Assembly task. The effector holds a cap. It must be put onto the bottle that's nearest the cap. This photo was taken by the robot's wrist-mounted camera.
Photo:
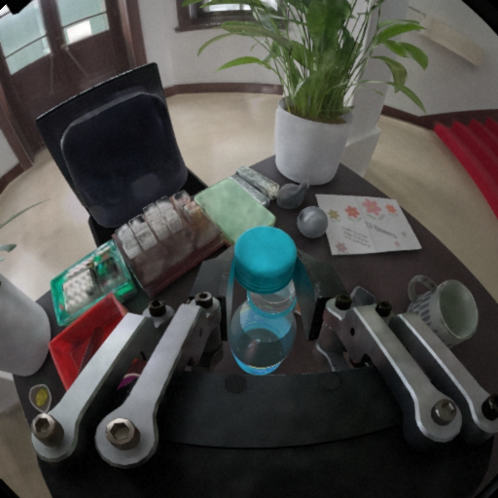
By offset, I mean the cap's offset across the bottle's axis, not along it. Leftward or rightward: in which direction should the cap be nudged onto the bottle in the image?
Rightward
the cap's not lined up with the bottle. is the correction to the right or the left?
to the right
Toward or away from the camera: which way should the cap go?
Toward the camera
